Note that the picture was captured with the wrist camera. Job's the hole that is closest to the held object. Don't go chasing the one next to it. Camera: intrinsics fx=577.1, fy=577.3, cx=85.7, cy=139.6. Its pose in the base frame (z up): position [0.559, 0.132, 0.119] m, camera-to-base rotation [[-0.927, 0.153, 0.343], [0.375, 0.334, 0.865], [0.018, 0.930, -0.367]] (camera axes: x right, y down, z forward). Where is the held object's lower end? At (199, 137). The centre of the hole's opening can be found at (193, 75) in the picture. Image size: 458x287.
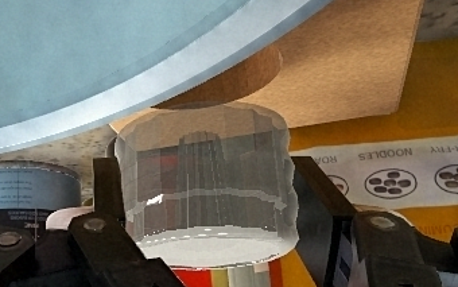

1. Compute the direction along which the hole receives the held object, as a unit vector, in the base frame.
[0.00, 0.00, -1.00]
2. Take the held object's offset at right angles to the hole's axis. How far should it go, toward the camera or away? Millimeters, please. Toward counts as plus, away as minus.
+2.7 mm
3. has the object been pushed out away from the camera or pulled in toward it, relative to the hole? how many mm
pushed out away from the camera, 2.7 mm
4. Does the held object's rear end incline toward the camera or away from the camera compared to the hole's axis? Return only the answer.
toward
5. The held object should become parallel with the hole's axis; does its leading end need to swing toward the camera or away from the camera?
toward
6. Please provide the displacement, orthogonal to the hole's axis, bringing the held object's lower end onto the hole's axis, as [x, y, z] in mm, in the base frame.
[-0.5, -2.6, 0.0]
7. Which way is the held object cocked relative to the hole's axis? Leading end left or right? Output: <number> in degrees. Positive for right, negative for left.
+0.8
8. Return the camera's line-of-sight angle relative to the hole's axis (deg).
62.8°
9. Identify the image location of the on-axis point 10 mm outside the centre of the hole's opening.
(196, 105)
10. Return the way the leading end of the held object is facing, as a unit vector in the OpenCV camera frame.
[0.00, -0.92, 0.40]
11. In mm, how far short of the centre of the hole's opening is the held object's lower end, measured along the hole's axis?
19.5 mm
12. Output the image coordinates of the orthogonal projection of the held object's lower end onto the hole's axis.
(199, 134)
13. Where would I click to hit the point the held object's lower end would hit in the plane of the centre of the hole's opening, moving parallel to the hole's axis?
(193, 79)
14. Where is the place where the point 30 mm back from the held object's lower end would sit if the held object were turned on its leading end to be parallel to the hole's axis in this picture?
(209, 238)
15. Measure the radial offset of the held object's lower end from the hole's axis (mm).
2.7 mm
